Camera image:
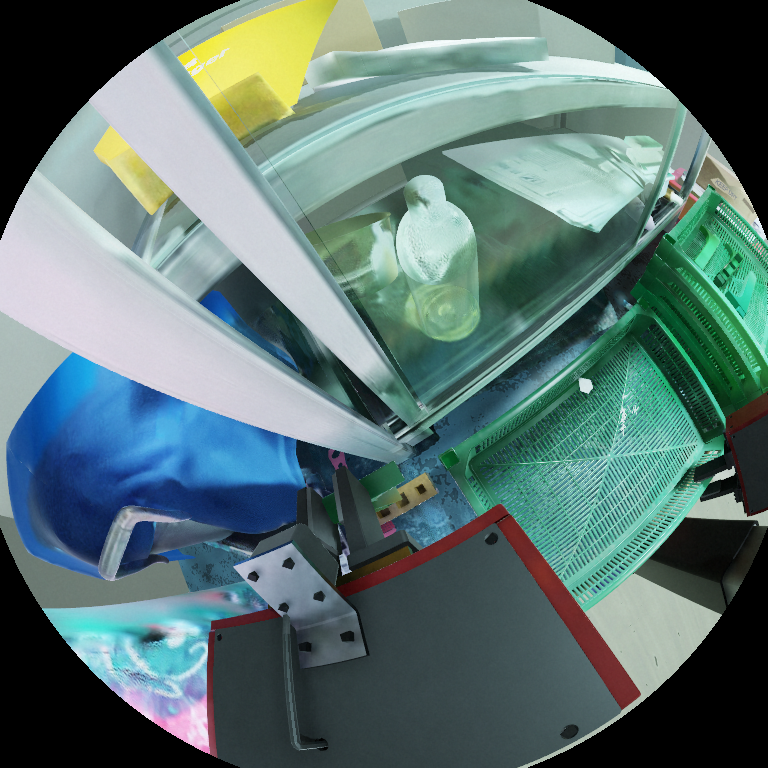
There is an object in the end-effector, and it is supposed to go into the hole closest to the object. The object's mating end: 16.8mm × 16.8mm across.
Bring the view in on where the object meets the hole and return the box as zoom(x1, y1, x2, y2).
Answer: zoom(340, 450, 440, 550)
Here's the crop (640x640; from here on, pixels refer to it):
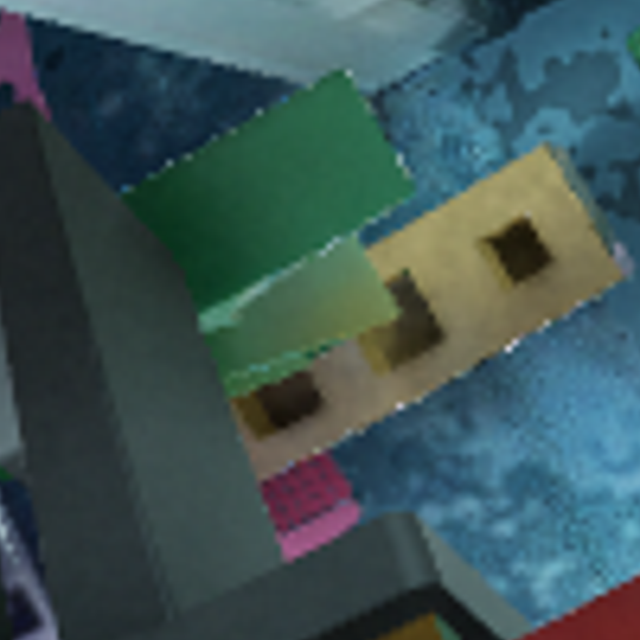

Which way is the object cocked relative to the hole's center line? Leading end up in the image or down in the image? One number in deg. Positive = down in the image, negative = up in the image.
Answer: 0.6

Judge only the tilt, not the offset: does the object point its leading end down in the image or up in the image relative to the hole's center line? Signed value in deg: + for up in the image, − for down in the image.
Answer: -0.6

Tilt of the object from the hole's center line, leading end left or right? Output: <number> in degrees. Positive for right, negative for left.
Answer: -4.9

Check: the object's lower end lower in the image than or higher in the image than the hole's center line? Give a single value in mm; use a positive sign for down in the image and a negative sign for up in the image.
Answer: -7.9

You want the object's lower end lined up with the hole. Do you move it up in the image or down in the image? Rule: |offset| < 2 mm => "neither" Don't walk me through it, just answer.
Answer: down
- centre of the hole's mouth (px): (392, 323)
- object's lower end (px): (341, 291)
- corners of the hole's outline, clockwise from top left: (336, 308), (407, 267), (448, 338), (376, 378)
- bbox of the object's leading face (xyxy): [284, 234, 398, 348]
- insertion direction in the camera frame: [0.28, 0.33, 0.90]
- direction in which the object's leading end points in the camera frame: [0.20, 0.34, 0.92]

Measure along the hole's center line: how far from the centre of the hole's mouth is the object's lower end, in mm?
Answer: Can't tell exactly when looking along the axis: probably 0 to 27 mm. A look from the side would help.
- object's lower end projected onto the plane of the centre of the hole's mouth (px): (368, 286)
